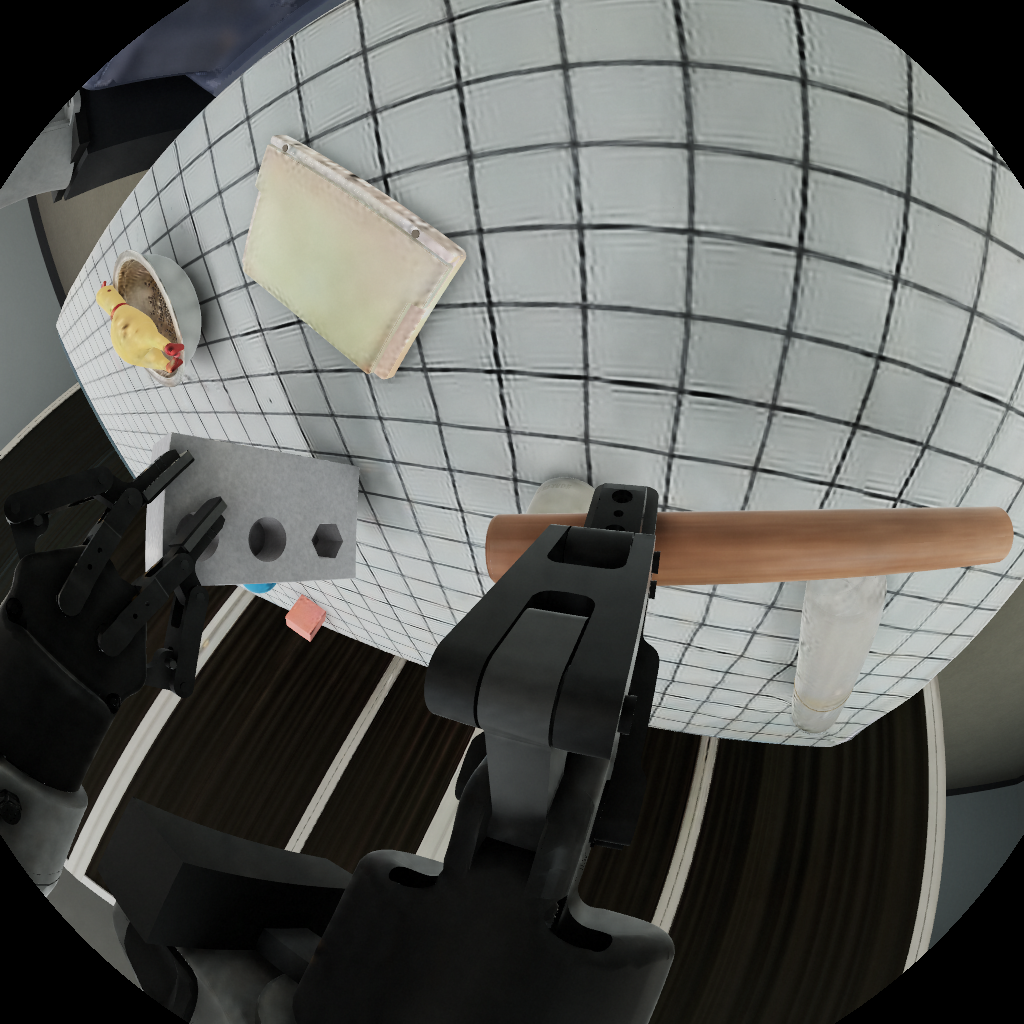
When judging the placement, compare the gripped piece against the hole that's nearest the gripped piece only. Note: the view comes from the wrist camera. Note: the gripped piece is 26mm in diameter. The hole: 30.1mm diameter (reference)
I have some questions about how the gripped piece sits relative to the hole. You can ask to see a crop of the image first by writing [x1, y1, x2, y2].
[120, 160, 740, 780]
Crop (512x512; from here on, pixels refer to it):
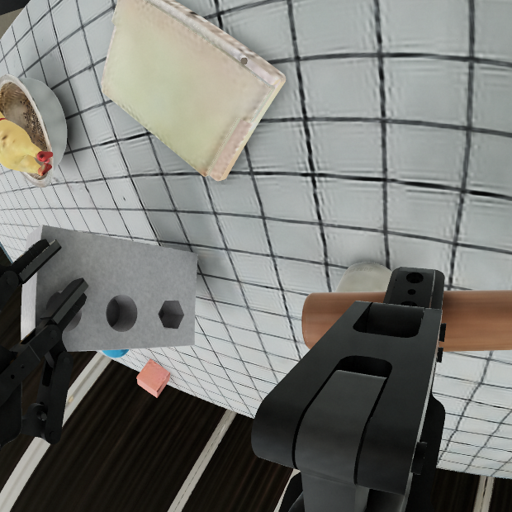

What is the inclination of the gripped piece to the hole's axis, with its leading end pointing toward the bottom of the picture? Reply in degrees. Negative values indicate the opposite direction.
1.8

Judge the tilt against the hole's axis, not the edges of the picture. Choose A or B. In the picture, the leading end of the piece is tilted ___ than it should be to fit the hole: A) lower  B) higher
A

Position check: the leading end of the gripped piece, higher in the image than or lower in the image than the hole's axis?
Higher

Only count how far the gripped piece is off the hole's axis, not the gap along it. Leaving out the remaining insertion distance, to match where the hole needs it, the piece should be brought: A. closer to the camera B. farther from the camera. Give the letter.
B

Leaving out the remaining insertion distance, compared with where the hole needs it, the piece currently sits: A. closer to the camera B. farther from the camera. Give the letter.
A

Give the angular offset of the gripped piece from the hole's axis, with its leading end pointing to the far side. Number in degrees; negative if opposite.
-14.8

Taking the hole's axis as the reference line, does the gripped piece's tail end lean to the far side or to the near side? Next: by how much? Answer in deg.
Far side, 14.8°
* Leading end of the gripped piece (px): (308, 321)
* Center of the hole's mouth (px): (122, 313)
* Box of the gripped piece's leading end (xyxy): [300, 293, 316, 349]
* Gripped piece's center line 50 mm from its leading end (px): (421, 321)
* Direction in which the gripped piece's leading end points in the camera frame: [-0.97, 0.01, 0.24]
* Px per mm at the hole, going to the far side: 1.0
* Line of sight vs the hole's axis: 27.5°
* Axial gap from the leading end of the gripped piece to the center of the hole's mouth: 178.9 mm
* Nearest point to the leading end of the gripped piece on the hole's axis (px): (311, 326)
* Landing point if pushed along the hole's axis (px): (119, 310)
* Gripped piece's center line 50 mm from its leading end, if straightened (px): (418, 324)
